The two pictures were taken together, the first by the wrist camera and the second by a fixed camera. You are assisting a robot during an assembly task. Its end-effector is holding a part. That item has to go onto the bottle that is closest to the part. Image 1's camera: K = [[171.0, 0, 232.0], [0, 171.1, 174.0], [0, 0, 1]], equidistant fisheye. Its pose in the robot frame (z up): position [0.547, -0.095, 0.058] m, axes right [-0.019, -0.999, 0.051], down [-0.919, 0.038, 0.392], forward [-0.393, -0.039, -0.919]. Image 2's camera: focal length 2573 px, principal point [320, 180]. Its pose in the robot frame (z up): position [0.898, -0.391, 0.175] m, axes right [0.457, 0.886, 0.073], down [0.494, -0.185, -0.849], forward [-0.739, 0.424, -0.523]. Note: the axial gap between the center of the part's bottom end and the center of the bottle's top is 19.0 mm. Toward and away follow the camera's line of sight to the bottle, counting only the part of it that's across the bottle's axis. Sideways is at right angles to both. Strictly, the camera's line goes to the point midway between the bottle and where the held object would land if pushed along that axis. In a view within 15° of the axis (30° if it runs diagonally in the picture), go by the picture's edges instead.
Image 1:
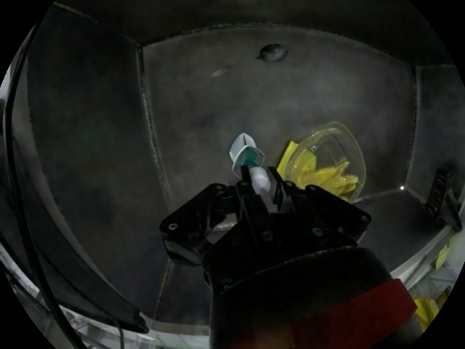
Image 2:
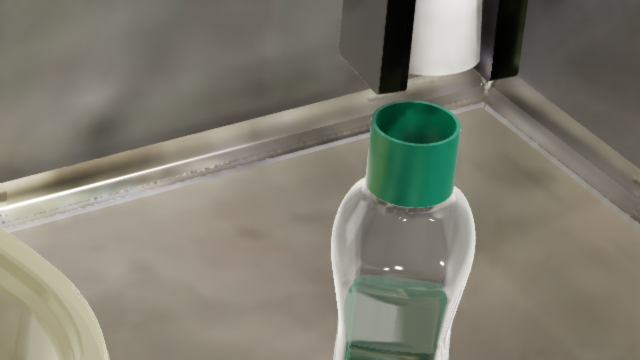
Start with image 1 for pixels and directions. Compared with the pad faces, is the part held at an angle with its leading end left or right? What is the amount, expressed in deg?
0 deg

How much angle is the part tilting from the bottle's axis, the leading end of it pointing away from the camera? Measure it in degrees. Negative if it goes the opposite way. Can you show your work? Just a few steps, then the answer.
Leading end at [255, 176]
10 mm back along its center line: [257, 182]
If it were straight, that would be at [257, 181]
The difference has a component of 1.1 px away from the camera
At about 0.93 px/mm, that's 1.1 / 0.93 = 1.2 mm
Its back end leans asin(1.2 / 10) = 7° that way, so its leading end points toward the camera
Final answer: -7

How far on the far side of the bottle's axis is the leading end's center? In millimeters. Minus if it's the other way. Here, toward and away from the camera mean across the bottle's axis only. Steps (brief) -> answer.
Image 1: leading end at [255, 176], bottle at [252, 172]
Image 2: leading end at [428, 56], bottle at [416, 122]
Let g be the gap along the axis, d the offset away from image 1's camera, and s the offset to the right in image 1
s ≈ 1.9 mm
In image 1 it looks 5.3 mm out along the axis: 0.41 g + 0.91 d - 0.01 s = 5.3
In image 2 it looks 14.8 mm out along the axis: 0.87 g + 0.29 d - 0.41 s = 14.8
Solving: g = 18.8 mm, d = -2.6 mm
Final answer: -2.6

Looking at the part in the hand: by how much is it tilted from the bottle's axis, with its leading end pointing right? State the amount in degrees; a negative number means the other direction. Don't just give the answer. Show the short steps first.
Leading end at [255, 176]
10 mm back along its center line: [257, 182]
If it were straight, that would be at [257, 181]
The difference has a component of 0.5 px left
At about 1.05 px/mm, that's 0.5 / 1.05 = 0.5 mm
Its back end leans asin(0.5 / 10) = 3° that way, so its leading end points right
Final answer: +3

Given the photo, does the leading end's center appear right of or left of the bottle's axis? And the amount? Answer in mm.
Right, 1.9 mm

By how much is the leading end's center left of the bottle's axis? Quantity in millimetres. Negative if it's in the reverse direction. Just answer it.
-1.9
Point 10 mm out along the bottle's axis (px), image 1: [253, 176]
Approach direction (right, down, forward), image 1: [-0.05, -0.39, 0.92]
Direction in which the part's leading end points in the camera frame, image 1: [-0.05, -0.50, 0.86]
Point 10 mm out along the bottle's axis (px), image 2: [420, 84]
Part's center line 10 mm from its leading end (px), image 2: [429, 13]
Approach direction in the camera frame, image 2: [-0.07, 0.85, 0.52]
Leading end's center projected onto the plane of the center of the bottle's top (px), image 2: [420, 130]
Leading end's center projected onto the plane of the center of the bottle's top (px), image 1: [252, 169]

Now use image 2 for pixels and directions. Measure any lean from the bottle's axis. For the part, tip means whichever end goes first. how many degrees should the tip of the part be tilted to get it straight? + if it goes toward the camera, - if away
-6°
